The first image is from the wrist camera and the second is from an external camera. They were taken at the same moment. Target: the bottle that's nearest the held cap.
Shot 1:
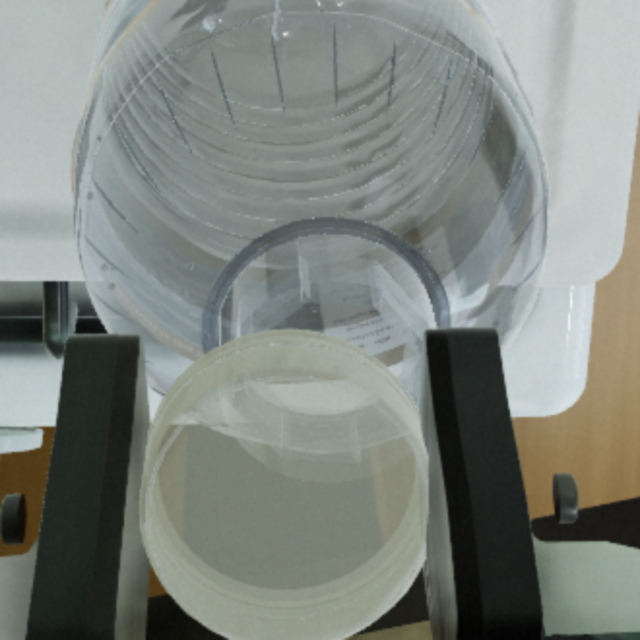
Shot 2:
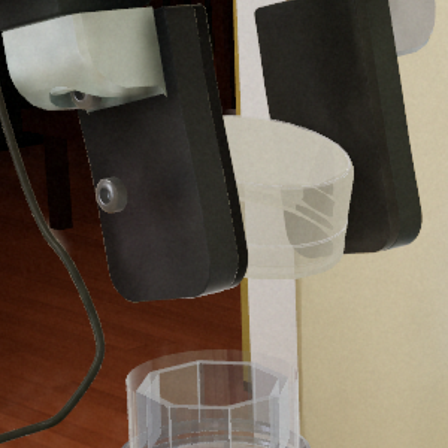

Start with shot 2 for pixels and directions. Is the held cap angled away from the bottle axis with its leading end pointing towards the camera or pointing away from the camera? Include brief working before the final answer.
Leading end at (247, 236)
10 mm back along its center line: (257, 171)
If it were straight, that would be at (245, 166)
The difference has a component of 2.6 px towards the camera
At about 1.57 px/mm, that's 2.6 / 1.57 = 1.7 mm
Its back end leans asin(1.7 / 10) = 10° that way, so its leading end points away from the camera
Final answer: away

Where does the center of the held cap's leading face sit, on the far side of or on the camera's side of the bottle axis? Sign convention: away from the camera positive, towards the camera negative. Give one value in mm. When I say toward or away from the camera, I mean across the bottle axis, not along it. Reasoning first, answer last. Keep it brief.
Shot 2: leading end at (247, 236), bottle at (212, 384)
Shot 1: leading end at (287, 467), bottle at (332, 379)
Let g be the gap along the axis, d the offset away from shot 2's camera, and s the offset to the right in shot 2
s ≈ 5.6 mm
In shot 2 it looks 20.7 mm out along the axis: 0.94 g + 0.33 d = 20.7
In shot 1 it looks -5.3 mm across the axis (right is positive): -0.72 d - 0.7 s = -5.3
Solving: g = 21.3 mm, d = 1.9 mm
Final answer: 1.9

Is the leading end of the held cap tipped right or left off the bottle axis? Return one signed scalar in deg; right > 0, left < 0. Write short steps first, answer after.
Leading end at (247, 236)
10 mm back along its center line: (257, 171)
If it were straight, that would be at (245, 166)
The difference has a component of 11.6 px right
At about 7.18 px/mm, that's 11.6 / 7.18 = 1.6 mm
Its back end leans asin(1.6 / 10) = 9° that way, so its leading end points left
Final answer: -9

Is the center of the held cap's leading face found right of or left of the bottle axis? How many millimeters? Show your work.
Leading end at (247, 236), bottle at (212, 384)
Gap along the axis ≈ 21.3 mm
Pushed straight on, it lands at (251, 378)
Its miss has a component of 38.6 px right
Scale that way ≈ 6.94 px/mm
Offset = 38.6 / 6.94 = 5.6 mm
Final answer: right, 5.6 mm

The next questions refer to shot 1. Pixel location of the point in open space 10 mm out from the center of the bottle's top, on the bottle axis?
(337, 426)

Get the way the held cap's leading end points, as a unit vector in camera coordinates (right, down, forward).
[-0.08, -0.17, 0.98]

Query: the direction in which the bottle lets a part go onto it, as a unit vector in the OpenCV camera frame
[-0.10, -0.40, 0.91]

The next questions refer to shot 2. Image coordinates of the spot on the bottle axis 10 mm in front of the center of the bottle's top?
(210, 317)

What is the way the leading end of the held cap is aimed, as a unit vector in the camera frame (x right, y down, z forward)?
[-0.16, 0.88, 0.44]

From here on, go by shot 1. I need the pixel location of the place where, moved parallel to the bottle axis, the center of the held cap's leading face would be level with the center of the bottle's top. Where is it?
(281, 363)
